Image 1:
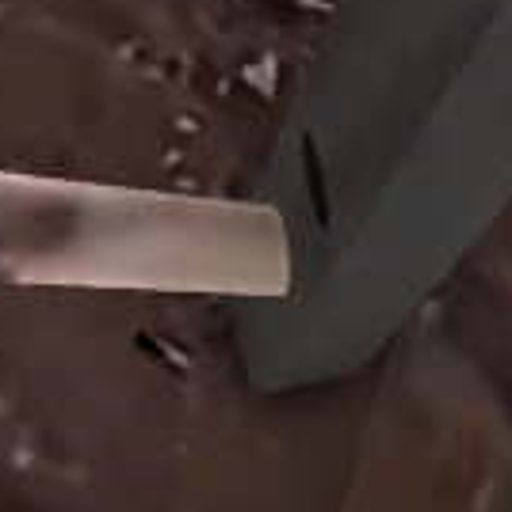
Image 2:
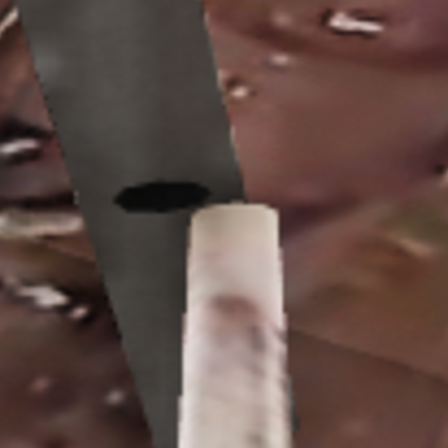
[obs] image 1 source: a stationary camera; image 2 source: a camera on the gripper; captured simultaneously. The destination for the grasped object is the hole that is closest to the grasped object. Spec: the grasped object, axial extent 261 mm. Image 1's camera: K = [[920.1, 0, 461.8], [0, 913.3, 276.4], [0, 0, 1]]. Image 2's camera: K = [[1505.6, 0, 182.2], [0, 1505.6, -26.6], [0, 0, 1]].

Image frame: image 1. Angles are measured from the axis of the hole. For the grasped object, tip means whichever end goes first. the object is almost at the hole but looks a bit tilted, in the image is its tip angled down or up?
its tip is angled down.
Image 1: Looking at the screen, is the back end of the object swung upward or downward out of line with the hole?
upward
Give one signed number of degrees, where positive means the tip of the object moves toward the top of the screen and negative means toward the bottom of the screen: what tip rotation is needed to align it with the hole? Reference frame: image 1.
12
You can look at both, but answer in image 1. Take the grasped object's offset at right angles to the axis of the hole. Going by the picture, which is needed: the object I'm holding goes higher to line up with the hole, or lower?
higher
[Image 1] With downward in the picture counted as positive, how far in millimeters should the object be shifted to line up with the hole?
-9.9 mm
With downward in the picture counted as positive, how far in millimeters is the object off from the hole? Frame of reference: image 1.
+9.9 mm
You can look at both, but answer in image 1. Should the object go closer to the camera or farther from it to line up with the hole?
Farther
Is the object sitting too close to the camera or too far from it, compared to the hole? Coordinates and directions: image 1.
Too close
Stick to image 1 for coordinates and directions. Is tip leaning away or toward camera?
away
